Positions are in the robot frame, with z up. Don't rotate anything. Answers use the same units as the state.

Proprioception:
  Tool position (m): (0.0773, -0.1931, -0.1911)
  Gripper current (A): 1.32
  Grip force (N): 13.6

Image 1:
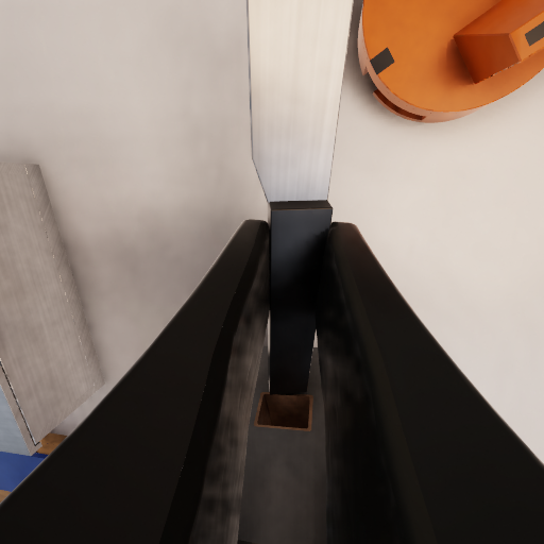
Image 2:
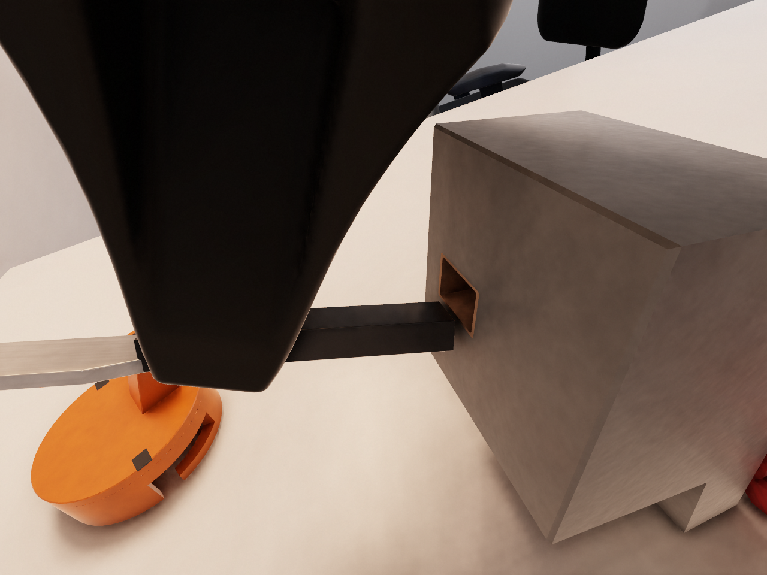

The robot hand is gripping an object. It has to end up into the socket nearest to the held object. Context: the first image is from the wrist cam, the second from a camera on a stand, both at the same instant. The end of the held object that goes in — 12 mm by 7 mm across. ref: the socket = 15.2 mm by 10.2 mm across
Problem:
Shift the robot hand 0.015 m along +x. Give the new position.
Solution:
(0.0923, -0.1931, -0.1911)
